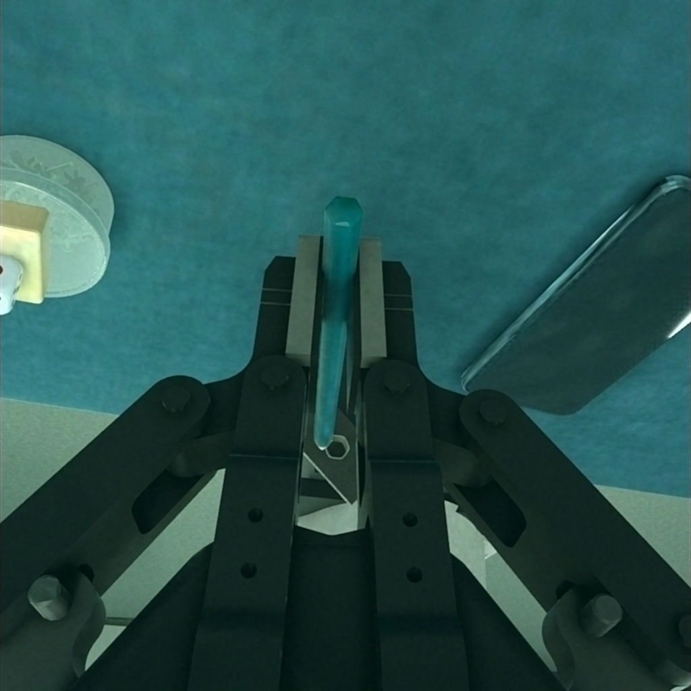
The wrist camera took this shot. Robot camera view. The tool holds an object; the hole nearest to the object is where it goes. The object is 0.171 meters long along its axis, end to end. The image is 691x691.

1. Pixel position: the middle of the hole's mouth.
(336, 447)
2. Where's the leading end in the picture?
(322, 449)
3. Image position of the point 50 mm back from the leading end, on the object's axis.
(325, 410)
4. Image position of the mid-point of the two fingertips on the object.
(336, 283)
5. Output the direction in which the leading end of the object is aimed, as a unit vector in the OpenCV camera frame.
[-0.06, 0.41, 0.91]
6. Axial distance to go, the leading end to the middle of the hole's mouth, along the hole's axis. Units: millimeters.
Hard to tell from nearly end-on: roughly 0 to 19 mm. A look from the side would settle it.
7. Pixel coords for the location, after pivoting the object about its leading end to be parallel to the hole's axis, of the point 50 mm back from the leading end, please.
(322, 439)
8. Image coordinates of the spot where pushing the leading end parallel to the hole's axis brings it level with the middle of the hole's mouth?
(322, 450)
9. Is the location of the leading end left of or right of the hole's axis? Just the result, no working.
left
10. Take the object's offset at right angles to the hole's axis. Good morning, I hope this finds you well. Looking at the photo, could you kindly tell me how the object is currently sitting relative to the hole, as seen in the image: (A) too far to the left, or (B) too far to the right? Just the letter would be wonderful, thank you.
A
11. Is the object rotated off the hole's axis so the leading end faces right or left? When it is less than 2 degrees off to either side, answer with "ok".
ok
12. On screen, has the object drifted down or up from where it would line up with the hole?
Down
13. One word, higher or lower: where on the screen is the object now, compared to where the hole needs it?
lower
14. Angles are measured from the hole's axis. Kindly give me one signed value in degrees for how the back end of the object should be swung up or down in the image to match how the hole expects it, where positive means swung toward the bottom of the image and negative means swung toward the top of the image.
+11°
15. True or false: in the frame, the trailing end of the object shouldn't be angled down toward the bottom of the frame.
False
